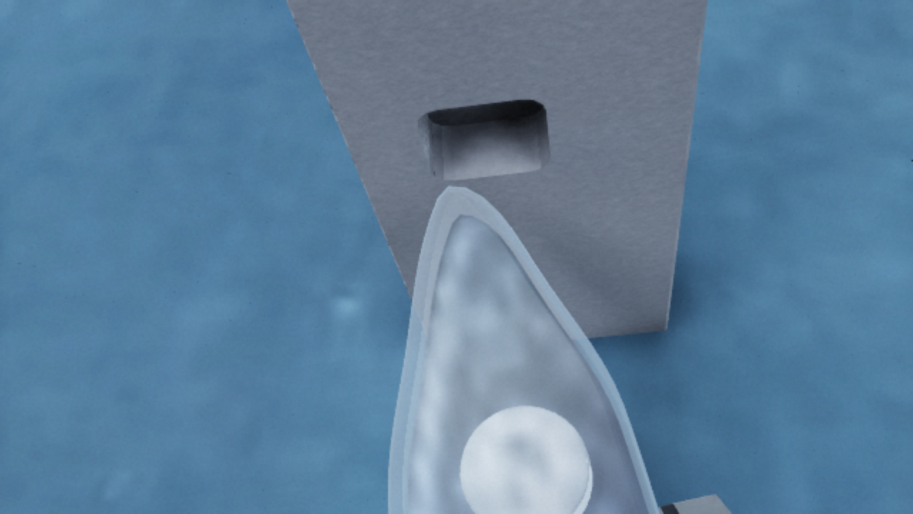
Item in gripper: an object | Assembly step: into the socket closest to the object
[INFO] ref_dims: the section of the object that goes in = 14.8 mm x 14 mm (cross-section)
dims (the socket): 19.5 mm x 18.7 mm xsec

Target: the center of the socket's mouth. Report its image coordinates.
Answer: (485, 142)
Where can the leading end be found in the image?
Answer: (459, 202)
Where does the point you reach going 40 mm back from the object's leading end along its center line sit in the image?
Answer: (508, 454)
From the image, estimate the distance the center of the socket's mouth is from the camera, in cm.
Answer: 14.6 cm
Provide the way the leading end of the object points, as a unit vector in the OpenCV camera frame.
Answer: [-0.16, -0.86, 0.48]
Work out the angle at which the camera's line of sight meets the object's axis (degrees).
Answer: 58°
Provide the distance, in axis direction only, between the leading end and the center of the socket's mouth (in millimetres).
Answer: 8.7 mm
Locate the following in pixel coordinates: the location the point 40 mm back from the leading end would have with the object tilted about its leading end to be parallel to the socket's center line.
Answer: (473, 456)
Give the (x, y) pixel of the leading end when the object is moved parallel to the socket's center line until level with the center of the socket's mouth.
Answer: (457, 155)
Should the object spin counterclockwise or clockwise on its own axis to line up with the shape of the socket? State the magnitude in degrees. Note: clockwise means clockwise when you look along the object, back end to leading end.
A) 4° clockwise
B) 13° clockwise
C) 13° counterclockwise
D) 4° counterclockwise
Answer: A
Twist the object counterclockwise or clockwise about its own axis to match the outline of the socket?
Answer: clockwise
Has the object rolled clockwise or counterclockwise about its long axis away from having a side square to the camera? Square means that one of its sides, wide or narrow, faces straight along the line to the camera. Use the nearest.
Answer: counterclockwise
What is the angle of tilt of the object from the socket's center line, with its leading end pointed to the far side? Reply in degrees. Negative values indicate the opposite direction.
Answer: -1
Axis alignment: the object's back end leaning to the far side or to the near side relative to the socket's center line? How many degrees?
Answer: far side, 1°
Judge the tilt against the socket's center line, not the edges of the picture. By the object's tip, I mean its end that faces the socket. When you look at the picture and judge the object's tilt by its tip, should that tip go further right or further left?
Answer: The tip should go further right.
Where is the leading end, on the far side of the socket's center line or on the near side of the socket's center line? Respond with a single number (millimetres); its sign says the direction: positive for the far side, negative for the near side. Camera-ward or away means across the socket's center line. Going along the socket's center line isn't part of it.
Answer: 3.0
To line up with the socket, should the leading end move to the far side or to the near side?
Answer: near side
